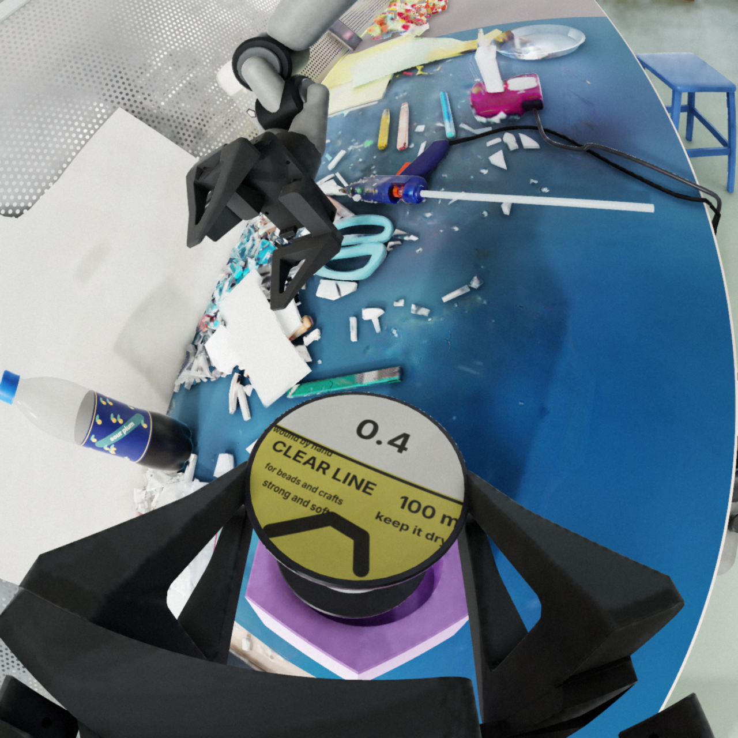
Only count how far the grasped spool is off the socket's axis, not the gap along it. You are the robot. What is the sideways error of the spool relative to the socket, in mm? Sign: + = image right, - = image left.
-5 mm
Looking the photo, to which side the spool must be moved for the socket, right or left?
Right
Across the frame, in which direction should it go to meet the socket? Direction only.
right
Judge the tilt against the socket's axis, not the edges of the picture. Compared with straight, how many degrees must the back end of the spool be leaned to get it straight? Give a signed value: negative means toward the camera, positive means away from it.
+9.6°
